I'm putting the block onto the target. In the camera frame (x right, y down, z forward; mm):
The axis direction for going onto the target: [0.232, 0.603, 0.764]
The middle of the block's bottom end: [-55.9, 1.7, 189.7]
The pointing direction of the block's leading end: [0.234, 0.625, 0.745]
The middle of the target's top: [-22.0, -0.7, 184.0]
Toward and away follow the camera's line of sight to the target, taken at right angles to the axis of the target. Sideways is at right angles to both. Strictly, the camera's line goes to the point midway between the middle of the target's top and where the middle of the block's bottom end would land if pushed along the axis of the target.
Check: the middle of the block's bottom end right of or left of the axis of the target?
Left

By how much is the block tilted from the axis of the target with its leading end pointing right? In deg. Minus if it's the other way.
-1

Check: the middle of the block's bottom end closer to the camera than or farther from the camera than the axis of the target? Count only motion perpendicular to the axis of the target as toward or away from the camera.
Farther

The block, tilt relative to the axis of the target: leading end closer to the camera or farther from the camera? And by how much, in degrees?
Closer, 1°
